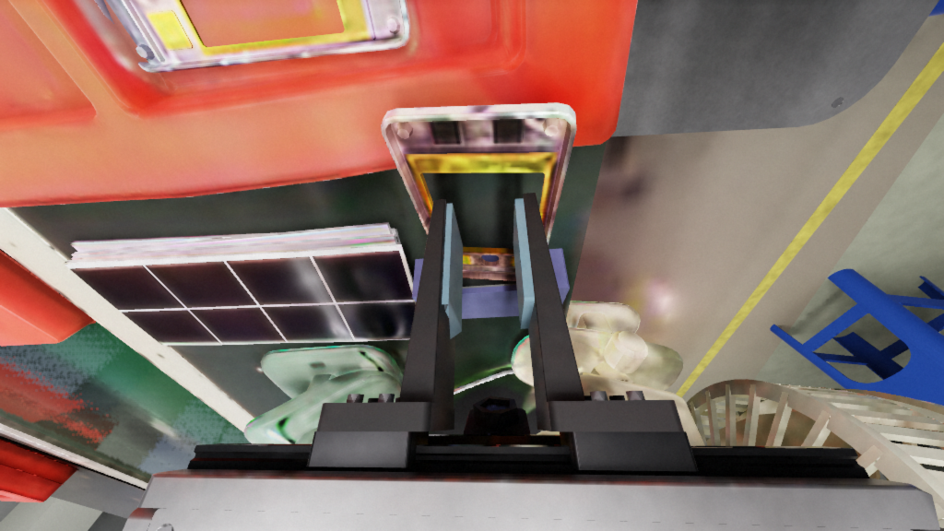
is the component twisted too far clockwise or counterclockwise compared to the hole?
clockwise
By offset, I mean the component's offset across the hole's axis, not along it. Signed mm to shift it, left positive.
2.1 mm
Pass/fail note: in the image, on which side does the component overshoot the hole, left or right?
Right
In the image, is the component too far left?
No
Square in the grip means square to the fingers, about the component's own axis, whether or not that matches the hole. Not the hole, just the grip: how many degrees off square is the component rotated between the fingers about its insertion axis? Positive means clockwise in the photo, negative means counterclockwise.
6.2°
